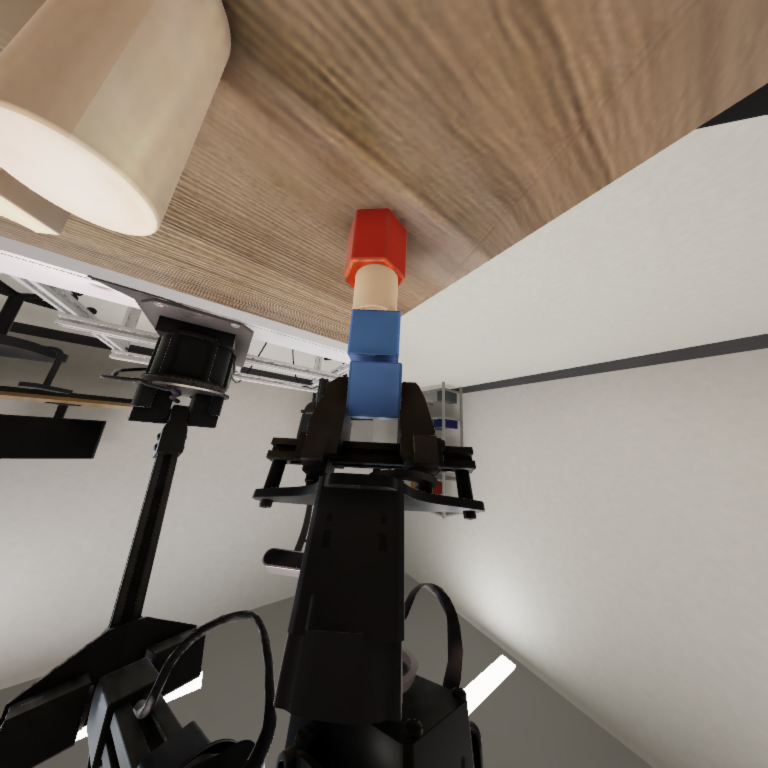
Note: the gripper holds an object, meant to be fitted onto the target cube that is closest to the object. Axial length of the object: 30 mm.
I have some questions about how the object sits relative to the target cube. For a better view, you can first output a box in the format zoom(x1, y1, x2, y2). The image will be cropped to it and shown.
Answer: zoom(320, 340, 430, 450)
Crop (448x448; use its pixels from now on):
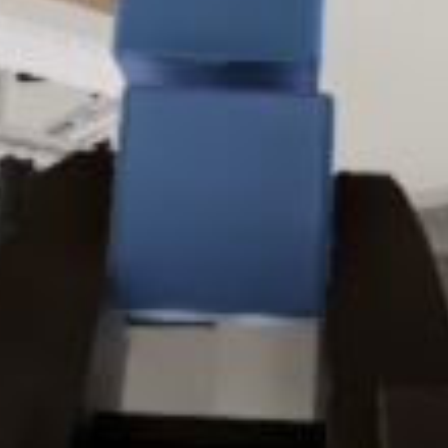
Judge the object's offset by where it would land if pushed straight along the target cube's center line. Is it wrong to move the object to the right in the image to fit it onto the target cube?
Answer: Yes
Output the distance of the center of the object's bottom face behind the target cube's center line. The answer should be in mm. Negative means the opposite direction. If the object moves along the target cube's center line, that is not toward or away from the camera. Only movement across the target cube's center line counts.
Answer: -2.4
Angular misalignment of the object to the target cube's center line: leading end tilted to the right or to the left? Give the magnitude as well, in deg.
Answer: left, 1°
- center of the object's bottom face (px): [231, 115]
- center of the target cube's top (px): [221, 93]
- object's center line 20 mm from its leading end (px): [224, 247]
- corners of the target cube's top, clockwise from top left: [108, 54], [322, 64], [315, 125], [138, 116]
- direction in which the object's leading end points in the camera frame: [0.05, -0.98, 0.20]
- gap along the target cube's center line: 4.2 mm
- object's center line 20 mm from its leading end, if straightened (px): [222, 246]
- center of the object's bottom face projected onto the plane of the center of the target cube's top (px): [233, 88]
